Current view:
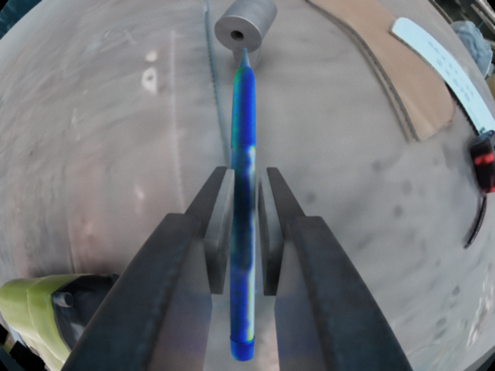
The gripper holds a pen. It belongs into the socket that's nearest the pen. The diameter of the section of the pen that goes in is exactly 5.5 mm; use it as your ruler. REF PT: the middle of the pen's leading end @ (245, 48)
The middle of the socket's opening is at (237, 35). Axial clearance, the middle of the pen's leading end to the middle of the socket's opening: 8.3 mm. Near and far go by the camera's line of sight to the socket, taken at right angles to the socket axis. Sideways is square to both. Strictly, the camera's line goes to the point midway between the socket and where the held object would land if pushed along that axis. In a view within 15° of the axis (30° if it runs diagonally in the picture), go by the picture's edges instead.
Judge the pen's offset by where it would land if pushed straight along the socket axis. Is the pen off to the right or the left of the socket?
It's off to the right.
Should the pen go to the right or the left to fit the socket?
It should go to the left.
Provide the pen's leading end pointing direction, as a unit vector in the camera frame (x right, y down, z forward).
[0.01, -0.99, 0.15]
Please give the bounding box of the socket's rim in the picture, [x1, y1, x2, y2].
[230, 30, 243, 40]
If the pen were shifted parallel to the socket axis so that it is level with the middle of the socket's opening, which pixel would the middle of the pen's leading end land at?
(249, 40)
